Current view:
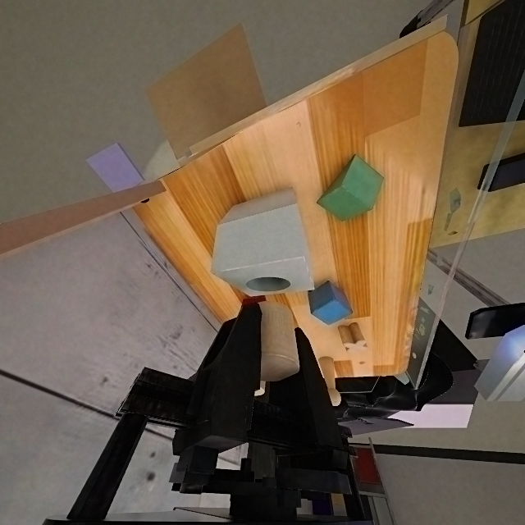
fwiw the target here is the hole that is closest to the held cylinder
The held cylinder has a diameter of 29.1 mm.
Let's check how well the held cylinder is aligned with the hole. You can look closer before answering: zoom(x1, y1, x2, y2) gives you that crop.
zoom(210, 270, 380, 440)
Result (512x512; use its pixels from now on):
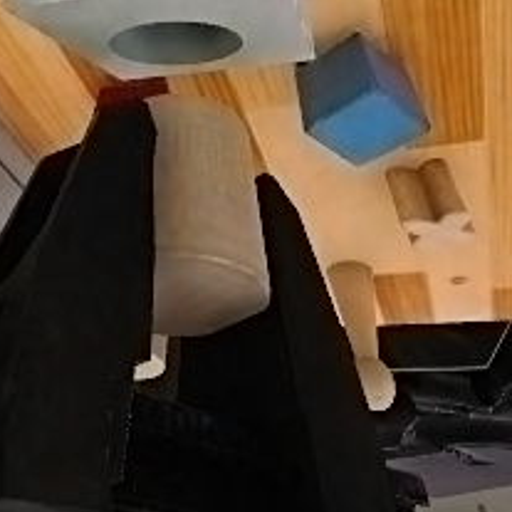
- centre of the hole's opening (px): (175, 46)
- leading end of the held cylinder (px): (177, 139)
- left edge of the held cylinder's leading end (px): (106, 139)
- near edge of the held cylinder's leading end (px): (176, 91)
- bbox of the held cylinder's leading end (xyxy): [106, 91, 247, 180]
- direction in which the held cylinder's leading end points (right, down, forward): [0.03, -0.58, 0.81]

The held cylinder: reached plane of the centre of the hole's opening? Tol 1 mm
no
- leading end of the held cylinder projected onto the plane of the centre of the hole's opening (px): (175, 46)
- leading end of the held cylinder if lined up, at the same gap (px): (177, 139)

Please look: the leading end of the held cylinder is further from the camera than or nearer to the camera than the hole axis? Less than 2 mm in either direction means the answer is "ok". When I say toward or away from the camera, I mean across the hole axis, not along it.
ok

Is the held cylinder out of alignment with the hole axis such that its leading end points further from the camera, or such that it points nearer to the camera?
further

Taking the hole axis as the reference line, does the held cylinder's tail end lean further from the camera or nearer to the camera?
nearer
